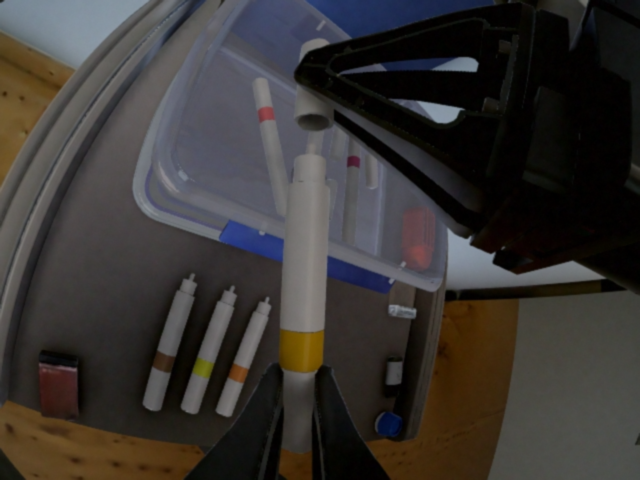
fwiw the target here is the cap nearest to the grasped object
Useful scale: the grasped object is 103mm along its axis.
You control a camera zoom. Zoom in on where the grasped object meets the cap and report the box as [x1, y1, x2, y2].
[240, 110, 400, 270]
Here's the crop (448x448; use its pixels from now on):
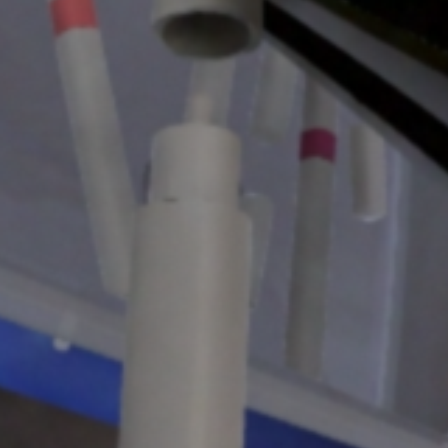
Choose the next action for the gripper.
Tilt the grasped object's tail end 3° toward the viewer, pivoting on its leading end. Then slide it straight in.
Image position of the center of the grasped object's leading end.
(199, 92)
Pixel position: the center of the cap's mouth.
(206, 35)
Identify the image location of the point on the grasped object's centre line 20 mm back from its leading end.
(190, 253)
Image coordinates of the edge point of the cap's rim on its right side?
(251, 38)
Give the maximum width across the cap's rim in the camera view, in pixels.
90 px
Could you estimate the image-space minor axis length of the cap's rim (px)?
46 px
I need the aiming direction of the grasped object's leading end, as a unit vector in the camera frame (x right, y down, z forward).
[0.04, -0.99, 0.12]
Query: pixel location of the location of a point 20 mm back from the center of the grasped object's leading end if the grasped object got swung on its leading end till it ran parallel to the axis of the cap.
(192, 250)
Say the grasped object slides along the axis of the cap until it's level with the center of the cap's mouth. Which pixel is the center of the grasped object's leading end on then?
(202, 36)
